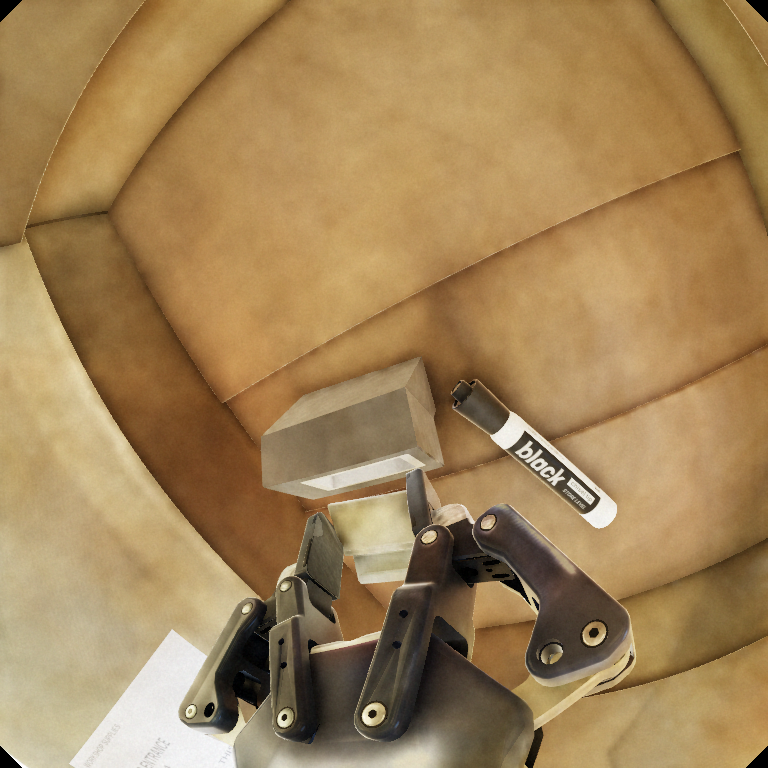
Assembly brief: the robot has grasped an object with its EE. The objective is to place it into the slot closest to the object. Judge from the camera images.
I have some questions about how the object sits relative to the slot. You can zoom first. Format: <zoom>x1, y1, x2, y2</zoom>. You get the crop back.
<zoom>270, 390, 480, 600</zoom>
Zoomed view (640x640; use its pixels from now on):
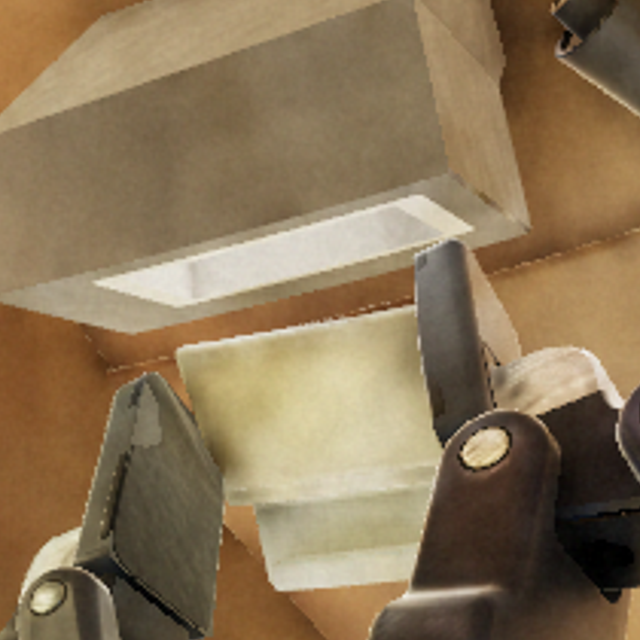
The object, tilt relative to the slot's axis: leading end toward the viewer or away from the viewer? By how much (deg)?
toward, 13 deg
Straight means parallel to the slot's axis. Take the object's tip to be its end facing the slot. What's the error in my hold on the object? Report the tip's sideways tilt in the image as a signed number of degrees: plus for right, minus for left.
-2°
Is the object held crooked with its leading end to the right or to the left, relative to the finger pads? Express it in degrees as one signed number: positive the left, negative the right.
-13
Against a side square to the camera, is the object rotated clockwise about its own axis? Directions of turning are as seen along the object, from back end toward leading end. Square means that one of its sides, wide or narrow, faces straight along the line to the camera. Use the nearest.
no
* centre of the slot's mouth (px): [283, 258]
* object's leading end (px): [327, 320]
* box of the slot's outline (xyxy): [120, 205, 445, 300]
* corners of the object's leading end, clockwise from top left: [171, 348], [228, 336], [479, 288], [448, 299]
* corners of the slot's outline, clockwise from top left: [120, 279], [395, 205], [445, 234], [193, 300]
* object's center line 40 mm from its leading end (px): [379, 572]
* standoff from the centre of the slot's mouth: 9.3 mm
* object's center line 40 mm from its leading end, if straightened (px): [370, 583]
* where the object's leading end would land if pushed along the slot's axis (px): [317, 261]
